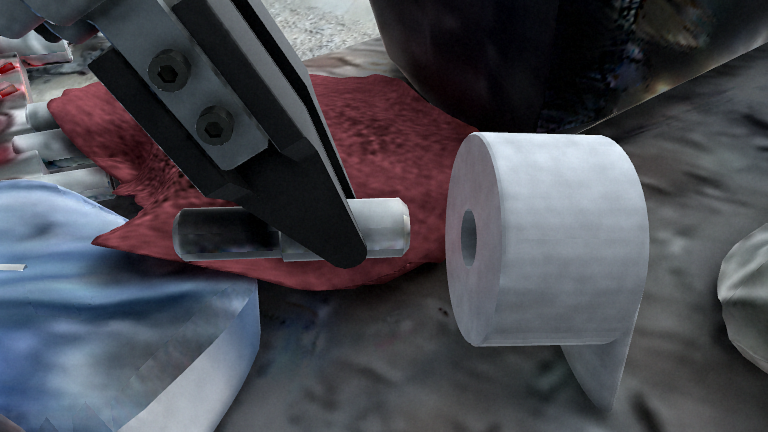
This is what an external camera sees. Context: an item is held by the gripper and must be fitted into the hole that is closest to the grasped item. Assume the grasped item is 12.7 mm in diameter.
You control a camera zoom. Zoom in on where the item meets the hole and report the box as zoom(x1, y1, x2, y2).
zoom(230, 50, 580, 400)
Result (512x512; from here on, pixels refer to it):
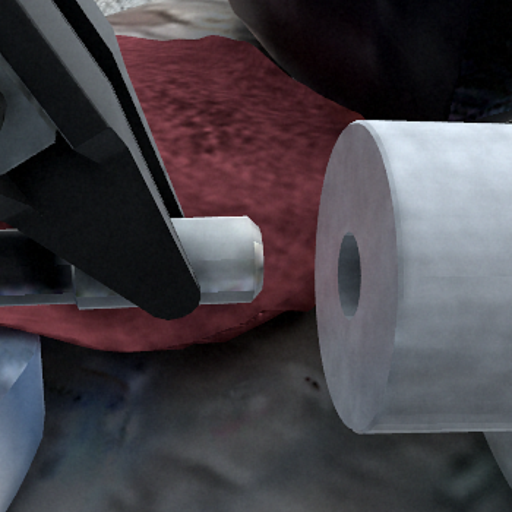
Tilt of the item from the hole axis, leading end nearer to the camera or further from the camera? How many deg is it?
nearer, 0.6 degrees
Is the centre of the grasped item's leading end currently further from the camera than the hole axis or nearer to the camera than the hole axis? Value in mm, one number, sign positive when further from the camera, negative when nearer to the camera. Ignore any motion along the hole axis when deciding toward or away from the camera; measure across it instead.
-2.3
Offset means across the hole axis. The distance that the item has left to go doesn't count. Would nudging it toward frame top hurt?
Yes
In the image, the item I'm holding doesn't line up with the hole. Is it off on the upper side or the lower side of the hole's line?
upper
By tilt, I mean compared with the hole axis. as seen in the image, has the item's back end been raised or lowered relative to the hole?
it's been lowered.
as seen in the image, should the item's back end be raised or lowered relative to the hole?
it should be raised.
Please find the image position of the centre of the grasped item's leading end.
(258, 259)
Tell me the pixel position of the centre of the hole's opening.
(348, 275)
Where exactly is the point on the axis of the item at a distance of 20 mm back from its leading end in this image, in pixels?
(124, 263)
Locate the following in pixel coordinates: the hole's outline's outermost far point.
(337, 275)
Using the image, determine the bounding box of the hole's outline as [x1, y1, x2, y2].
[337, 231, 361, 320]
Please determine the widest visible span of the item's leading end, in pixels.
86 px
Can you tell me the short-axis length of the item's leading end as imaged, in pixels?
12 px
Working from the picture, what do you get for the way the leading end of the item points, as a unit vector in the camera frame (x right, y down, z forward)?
[0.99, -0.03, 0.10]
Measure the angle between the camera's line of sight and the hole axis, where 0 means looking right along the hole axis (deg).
74.8 degrees
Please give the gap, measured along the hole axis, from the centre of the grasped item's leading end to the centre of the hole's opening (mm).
14.5 mm
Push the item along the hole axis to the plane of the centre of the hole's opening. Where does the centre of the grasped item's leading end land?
(352, 259)
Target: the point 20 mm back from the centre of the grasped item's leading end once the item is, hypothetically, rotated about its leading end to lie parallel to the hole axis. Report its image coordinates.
(124, 258)
